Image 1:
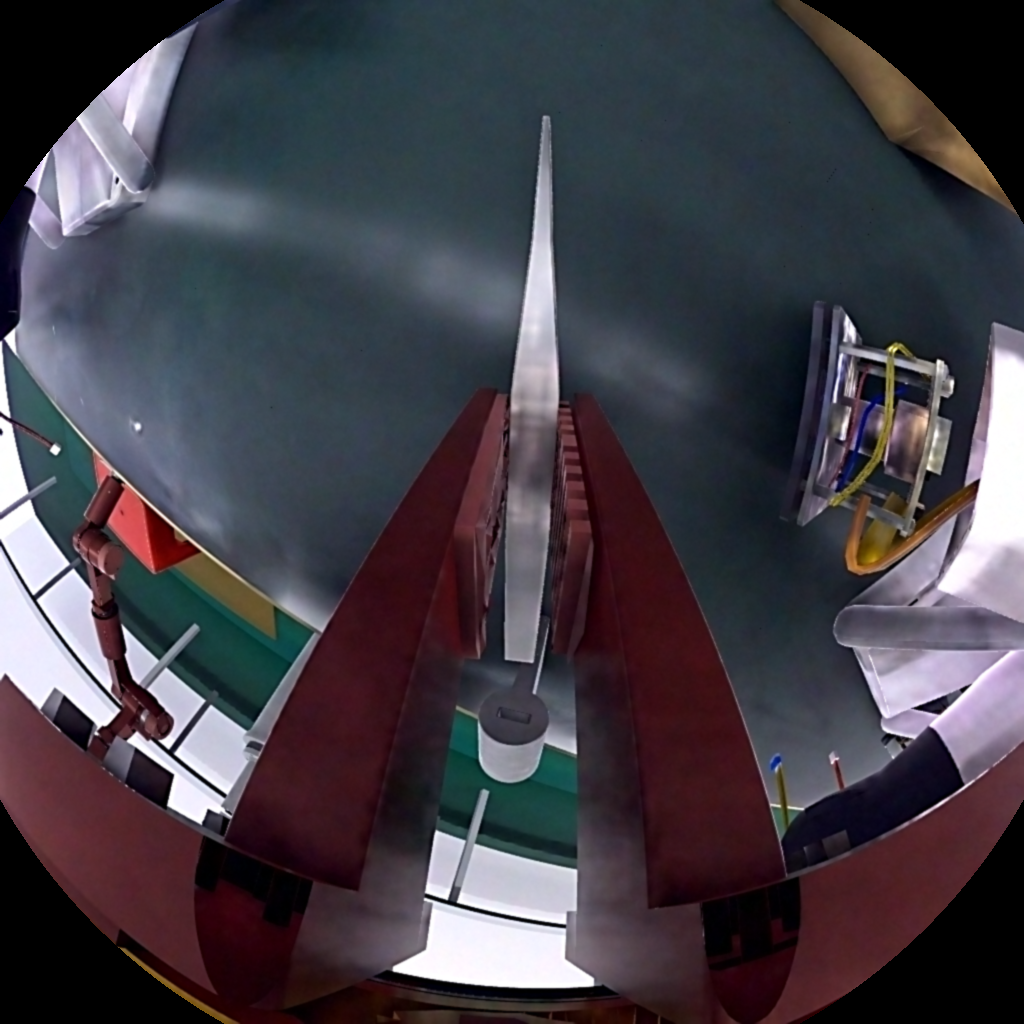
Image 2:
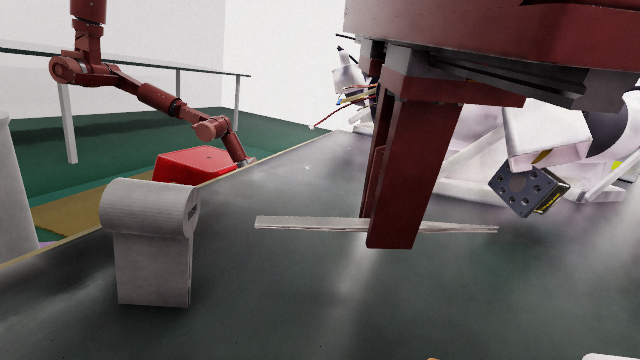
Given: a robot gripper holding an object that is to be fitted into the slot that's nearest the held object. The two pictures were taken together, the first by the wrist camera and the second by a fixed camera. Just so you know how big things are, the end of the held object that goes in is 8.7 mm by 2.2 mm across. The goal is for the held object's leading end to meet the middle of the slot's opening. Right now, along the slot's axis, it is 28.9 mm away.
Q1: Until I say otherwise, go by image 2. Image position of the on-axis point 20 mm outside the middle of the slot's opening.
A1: [236, 216]
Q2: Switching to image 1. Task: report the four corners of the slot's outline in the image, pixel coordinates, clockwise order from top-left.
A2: [500, 707], [530, 714], [527, 723], [497, 716]
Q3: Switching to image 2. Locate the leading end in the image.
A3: [255, 221]
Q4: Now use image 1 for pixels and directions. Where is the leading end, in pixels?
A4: [519, 658]
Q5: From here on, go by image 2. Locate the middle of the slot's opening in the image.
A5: [192, 212]
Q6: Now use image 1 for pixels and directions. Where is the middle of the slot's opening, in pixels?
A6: [514, 715]
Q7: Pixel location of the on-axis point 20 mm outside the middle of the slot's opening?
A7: [517, 681]
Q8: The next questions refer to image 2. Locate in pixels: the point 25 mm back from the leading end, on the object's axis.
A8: [307, 223]
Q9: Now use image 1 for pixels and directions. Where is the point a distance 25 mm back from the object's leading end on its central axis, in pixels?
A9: [524, 599]
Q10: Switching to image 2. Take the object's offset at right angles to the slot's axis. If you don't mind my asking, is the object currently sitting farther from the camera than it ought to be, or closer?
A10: farther
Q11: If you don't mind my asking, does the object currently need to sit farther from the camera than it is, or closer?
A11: closer
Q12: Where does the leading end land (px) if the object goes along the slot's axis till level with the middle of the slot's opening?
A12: [192, 215]
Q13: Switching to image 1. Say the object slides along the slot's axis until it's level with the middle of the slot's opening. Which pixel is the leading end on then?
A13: [513, 710]
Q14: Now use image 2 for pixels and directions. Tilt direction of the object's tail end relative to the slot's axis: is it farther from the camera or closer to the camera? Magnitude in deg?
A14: 2° closer
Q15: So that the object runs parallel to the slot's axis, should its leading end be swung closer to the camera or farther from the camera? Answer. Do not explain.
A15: closer
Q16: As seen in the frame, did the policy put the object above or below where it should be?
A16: Below
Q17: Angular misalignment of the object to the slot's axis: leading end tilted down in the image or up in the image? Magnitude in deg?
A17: 4° down
